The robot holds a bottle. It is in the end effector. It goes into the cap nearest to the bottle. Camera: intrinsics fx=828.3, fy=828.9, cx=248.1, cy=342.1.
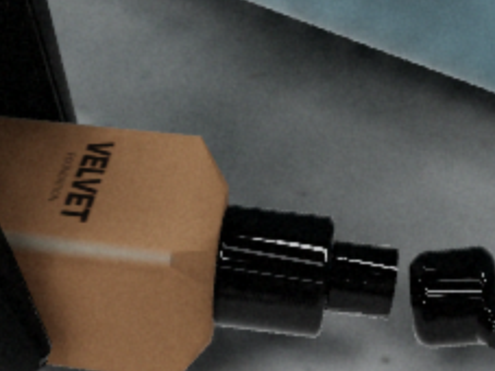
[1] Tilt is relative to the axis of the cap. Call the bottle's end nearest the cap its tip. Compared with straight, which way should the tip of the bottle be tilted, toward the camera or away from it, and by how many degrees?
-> Toward the camera, 11°

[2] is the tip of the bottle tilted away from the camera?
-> yes

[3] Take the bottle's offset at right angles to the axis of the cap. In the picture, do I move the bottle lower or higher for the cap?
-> Move it lower in the picture.

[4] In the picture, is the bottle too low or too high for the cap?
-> It's too high in the picture.

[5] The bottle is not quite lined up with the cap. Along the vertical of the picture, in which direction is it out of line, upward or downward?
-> Upward

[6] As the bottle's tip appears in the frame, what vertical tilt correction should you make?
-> Tip tilted up

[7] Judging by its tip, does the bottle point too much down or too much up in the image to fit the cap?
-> down

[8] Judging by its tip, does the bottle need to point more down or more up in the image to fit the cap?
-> up
